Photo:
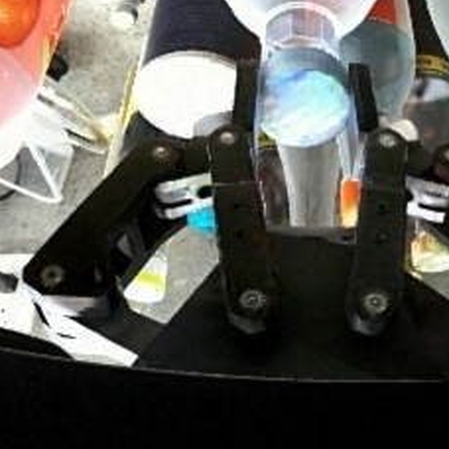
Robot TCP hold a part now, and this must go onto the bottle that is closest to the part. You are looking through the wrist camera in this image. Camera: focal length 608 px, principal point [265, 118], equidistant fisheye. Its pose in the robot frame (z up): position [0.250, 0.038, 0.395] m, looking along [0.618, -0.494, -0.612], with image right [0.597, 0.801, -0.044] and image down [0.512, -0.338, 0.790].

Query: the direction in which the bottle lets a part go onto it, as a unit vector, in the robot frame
[0.00, 0.00, -1.00]

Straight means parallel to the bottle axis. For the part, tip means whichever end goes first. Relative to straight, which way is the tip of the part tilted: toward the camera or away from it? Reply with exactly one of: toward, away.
away

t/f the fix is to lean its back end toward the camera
false

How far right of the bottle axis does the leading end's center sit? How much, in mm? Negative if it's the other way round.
1.0

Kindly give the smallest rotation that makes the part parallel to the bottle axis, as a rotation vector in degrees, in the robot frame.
[9, 12, 0]

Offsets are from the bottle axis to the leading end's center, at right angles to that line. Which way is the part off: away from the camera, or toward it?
away

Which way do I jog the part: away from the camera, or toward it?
toward

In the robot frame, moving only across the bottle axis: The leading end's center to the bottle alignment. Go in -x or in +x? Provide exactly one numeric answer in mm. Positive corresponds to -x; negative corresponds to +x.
5.3

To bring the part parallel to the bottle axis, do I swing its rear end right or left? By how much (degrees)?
Left, 1°

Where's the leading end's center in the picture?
[302, 86]

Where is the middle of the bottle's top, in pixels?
[299, 62]

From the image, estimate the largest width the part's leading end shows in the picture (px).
95 px

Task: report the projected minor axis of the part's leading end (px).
78 px

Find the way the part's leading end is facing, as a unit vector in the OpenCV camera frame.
[0.03, -0.60, 0.80]

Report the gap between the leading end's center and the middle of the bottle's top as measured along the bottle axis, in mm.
6.0 mm

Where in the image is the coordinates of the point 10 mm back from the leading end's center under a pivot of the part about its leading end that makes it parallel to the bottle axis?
[302, 108]

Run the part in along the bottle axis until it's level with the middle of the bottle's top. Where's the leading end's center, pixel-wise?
[302, 73]
